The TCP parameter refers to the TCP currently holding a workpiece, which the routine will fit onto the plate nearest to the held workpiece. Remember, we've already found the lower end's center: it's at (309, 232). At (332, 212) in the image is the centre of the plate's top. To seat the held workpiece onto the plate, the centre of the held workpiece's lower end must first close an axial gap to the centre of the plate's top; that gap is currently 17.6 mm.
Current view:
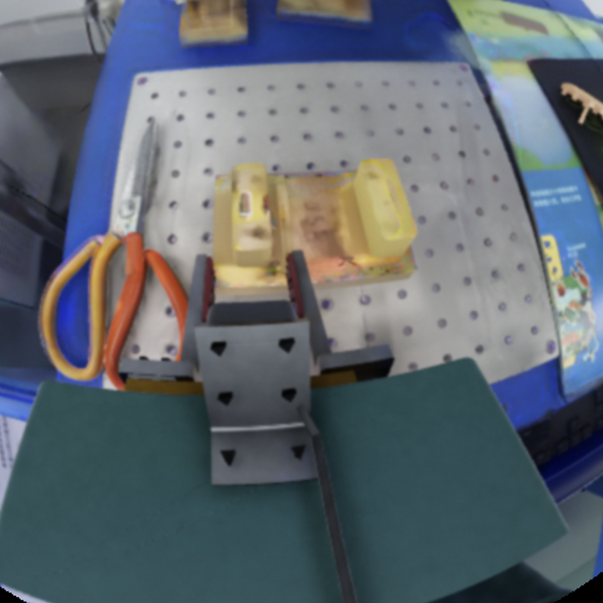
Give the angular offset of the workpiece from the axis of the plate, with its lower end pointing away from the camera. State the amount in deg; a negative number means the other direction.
-13
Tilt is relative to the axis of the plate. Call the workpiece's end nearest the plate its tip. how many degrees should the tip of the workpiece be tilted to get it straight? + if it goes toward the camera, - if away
-13°
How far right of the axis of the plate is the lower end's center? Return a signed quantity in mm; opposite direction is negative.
-10
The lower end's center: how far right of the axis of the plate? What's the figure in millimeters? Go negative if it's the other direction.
-10
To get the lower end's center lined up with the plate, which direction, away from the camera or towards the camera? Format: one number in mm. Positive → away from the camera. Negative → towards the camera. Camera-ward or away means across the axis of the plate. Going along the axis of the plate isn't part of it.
+24
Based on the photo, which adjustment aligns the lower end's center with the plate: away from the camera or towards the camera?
Away
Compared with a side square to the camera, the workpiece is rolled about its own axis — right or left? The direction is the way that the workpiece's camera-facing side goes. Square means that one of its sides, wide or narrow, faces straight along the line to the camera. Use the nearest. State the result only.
Right
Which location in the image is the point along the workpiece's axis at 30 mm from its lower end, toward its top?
(315, 204)
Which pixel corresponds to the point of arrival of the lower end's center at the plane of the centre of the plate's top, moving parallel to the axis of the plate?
(307, 240)
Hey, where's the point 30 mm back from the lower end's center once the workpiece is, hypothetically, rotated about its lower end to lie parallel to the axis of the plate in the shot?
(313, 215)
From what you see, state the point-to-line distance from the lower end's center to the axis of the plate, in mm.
26 mm
